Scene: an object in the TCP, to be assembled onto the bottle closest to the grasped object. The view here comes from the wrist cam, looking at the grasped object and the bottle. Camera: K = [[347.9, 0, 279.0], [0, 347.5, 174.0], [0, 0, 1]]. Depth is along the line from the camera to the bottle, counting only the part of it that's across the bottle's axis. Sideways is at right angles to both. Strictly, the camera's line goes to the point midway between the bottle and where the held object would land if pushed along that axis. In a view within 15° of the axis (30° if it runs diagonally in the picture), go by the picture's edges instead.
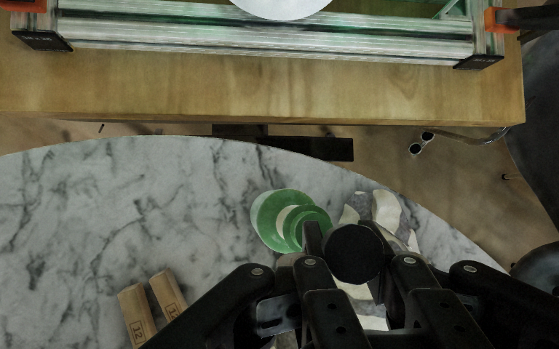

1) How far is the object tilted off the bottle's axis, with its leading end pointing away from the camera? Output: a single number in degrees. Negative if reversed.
8
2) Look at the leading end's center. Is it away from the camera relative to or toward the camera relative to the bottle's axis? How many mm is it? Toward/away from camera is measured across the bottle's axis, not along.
away, 6.7 mm
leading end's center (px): (346, 250)
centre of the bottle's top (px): (314, 232)
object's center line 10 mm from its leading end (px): (351, 253)
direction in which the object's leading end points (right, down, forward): [0.01, 0.11, 0.99]
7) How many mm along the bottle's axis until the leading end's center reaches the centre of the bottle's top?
Unclear from nearly end-on: about 27 to 46 mm. A side view would settle it.
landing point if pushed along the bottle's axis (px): (325, 240)
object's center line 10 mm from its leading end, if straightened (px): (355, 254)
